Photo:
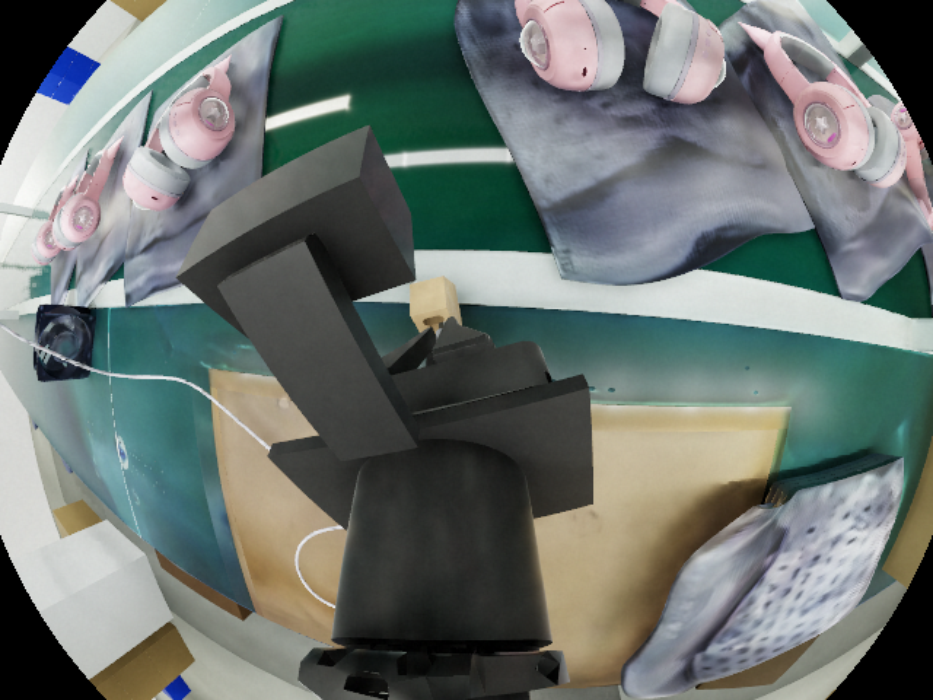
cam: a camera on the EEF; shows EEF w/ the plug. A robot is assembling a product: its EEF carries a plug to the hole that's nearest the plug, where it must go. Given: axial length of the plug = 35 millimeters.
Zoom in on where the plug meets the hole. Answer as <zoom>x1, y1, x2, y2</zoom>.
<zoom>390, 240, 540, 390</zoom>
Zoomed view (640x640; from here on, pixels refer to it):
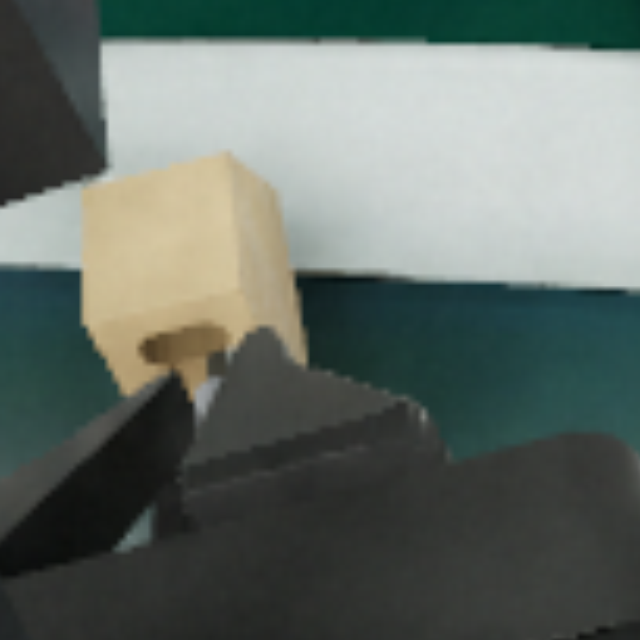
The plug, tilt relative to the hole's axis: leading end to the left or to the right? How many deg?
0°
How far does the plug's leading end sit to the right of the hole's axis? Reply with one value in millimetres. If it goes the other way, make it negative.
6.9
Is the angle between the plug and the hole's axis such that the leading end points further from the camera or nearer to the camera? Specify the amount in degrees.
7° further
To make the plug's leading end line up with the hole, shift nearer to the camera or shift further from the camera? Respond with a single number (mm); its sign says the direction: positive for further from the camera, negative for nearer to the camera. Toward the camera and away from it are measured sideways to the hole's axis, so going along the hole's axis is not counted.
2.8
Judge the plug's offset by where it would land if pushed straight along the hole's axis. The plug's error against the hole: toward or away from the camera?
Toward
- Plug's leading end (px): (234, 353)
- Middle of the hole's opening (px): (184, 344)
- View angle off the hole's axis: 51°
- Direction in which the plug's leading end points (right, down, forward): [-0.11, -0.76, 0.64]
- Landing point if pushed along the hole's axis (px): (232, 327)
